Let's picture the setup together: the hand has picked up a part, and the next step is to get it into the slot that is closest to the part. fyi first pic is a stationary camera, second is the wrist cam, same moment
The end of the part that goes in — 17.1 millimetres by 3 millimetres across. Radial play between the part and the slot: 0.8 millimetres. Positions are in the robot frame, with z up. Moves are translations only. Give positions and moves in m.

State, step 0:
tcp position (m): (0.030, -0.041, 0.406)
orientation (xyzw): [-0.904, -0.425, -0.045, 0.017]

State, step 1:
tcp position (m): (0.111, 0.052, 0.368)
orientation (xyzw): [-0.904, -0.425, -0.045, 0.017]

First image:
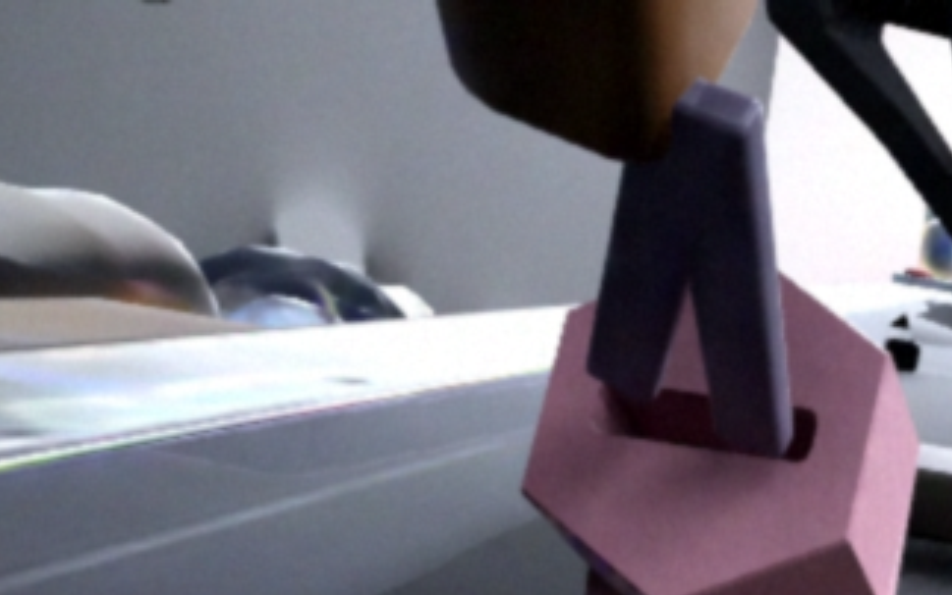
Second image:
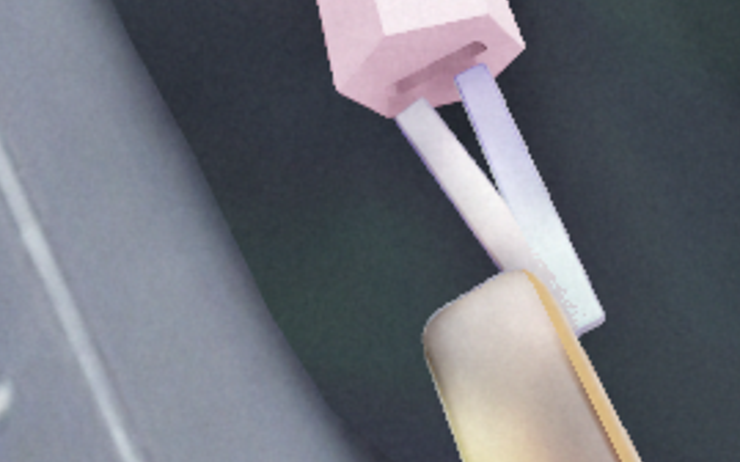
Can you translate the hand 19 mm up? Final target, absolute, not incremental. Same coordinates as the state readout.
(0.111, 0.052, 0.387)

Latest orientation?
[-0.904, -0.425, -0.045, 0.017]

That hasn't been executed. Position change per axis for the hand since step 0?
(0.081, 0.093, -0.038)
